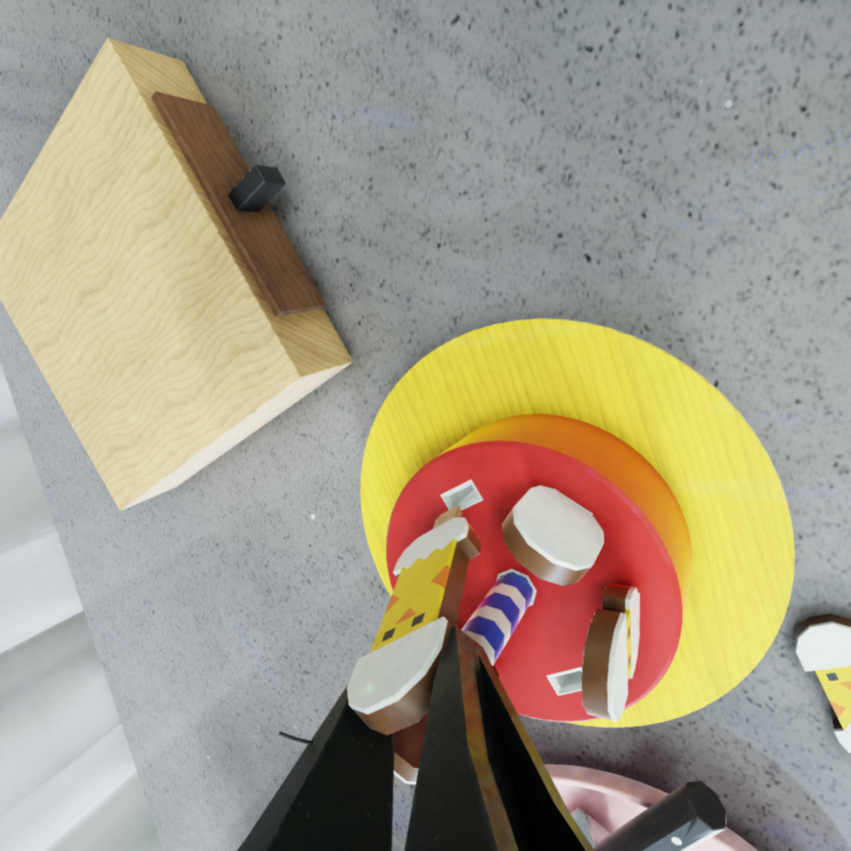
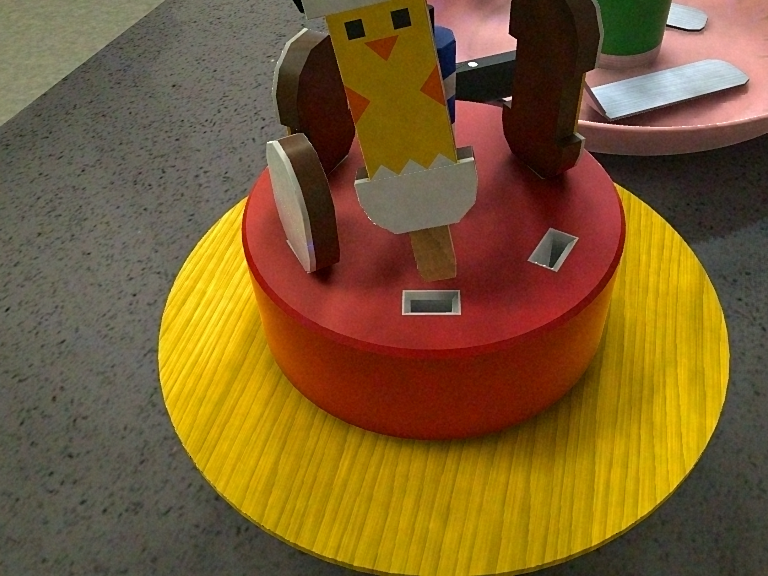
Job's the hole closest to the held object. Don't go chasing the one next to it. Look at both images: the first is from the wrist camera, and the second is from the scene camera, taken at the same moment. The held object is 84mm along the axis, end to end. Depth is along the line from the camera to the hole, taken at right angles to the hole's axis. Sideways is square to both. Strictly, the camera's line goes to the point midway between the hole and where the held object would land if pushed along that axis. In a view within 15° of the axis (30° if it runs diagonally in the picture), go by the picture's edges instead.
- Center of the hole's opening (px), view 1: [461, 497]
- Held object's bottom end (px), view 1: [450, 511]
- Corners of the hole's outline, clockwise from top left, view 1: [444, 496], [470, 483], [479, 498], [452, 511]
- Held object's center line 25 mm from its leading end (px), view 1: [438, 553]
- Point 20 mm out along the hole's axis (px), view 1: [434, 520]
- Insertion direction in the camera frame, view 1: [0.47, -0.26, 0.85]
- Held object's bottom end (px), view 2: [440, 278]
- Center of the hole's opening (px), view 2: [431, 302]
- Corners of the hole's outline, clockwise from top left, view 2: [406, 293], [455, 293], [456, 311], [406, 311]
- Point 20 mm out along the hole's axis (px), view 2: [431, 242]
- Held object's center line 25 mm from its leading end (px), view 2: [418, 185]
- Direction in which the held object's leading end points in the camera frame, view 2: [0.23, 0.81, 0.53]
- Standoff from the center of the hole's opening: 6.6 mm
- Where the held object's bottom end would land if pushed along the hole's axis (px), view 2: [440, 297]
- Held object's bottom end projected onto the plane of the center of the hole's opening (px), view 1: [458, 503]

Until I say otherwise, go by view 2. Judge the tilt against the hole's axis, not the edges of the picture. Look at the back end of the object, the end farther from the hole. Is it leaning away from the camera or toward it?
Away

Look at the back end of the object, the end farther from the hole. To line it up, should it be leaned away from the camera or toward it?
Toward it

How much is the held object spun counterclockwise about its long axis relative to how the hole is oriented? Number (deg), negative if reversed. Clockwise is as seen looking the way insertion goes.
+1

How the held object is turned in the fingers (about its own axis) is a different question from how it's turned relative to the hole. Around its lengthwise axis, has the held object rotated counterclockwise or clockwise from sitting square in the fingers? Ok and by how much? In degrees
1° clockwise

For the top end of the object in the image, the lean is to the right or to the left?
left

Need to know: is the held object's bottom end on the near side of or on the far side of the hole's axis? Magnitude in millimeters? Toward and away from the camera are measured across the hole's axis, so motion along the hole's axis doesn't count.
1.6 mm to the far side

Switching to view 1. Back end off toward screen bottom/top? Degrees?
Toward screen bottom, 16°

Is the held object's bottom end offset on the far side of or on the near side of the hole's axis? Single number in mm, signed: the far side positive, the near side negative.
+2.5

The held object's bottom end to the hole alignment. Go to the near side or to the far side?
Near side
